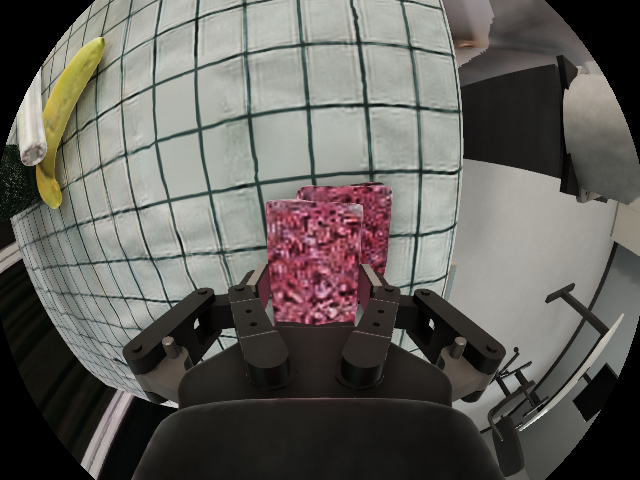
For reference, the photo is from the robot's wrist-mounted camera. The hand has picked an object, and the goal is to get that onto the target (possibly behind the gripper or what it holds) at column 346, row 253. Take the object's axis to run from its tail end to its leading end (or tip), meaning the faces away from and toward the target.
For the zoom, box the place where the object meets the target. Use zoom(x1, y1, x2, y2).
zoom(150, 40, 460, 350)
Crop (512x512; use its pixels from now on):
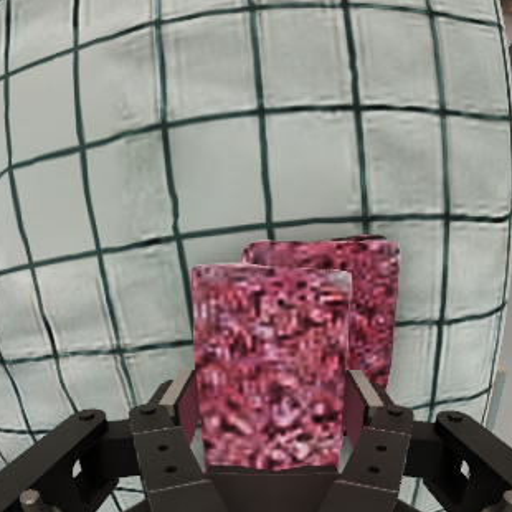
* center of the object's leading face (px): (271, 384)
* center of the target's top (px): (324, 352)
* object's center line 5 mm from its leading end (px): (271, 389)
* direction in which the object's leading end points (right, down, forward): [-0.03, -0.25, 0.97]
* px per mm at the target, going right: 2.4
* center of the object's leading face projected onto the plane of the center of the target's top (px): (270, 376)
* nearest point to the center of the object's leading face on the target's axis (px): (327, 360)

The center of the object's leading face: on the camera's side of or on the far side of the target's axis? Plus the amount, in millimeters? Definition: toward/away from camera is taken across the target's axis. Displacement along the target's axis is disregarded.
far side, 7 mm

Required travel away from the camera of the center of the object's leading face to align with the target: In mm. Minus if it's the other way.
-7

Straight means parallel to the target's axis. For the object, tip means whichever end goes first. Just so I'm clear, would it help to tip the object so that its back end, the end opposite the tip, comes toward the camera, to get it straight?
No
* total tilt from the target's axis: 8.0°
